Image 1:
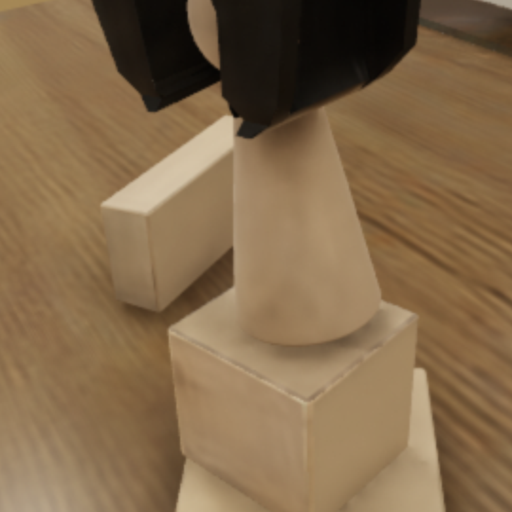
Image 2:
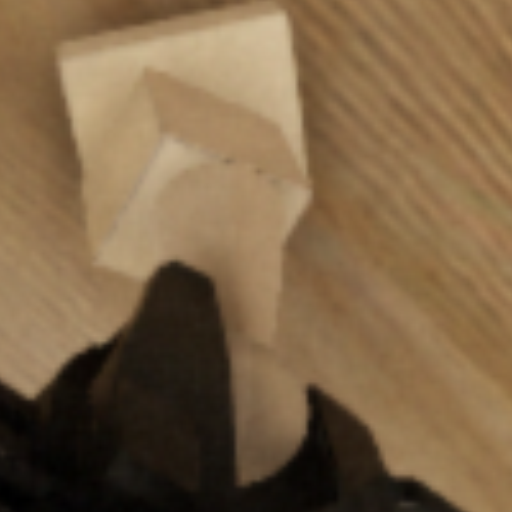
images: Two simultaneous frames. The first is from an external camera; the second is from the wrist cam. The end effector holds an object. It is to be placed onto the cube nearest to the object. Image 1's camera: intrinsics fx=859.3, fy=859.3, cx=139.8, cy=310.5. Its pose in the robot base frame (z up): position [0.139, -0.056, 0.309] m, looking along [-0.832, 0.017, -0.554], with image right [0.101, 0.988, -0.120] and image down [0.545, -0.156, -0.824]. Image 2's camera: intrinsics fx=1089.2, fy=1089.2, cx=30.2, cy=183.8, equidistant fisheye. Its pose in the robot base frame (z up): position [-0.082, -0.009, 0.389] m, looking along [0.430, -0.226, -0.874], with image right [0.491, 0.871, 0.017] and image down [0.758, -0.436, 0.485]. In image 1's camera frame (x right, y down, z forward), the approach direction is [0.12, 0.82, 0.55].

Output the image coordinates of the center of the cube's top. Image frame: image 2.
(203, 230)
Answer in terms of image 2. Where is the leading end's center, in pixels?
(217, 221)
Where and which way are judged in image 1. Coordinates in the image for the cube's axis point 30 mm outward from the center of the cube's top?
(285, 156)
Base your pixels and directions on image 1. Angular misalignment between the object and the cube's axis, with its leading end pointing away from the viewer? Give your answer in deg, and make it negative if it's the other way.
-0.9
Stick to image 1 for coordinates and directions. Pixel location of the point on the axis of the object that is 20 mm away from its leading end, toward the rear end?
(290, 199)
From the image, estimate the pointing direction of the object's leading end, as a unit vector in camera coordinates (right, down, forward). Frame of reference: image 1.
[0.23, 0.82, 0.52]
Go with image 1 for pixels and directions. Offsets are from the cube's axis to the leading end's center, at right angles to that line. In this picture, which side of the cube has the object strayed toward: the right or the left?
It has strayed toward the right.
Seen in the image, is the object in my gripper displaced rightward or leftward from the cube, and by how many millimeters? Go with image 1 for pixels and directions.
Rightward, 2.7 mm
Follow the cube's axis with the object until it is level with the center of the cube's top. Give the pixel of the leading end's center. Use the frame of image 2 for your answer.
(215, 216)
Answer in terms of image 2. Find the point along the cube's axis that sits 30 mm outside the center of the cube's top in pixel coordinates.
(231, 330)
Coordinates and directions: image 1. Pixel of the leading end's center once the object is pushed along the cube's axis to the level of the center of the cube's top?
(306, 313)
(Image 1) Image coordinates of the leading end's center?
(306, 304)
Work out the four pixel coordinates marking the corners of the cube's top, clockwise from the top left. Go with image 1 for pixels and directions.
(164, 328), (276, 256), (421, 313), (308, 403)
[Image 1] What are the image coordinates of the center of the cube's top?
(290, 321)
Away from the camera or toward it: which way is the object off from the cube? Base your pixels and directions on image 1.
away
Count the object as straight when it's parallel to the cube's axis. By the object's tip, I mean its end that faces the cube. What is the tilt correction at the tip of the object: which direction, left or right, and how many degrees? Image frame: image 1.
Left, 6.3°
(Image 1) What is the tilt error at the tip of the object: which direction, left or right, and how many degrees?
Right, 6.3°
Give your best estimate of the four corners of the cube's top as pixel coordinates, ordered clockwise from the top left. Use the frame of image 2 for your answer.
(164, 131), (316, 194), (236, 318), (89, 265)
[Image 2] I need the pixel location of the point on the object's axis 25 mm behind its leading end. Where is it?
(225, 305)
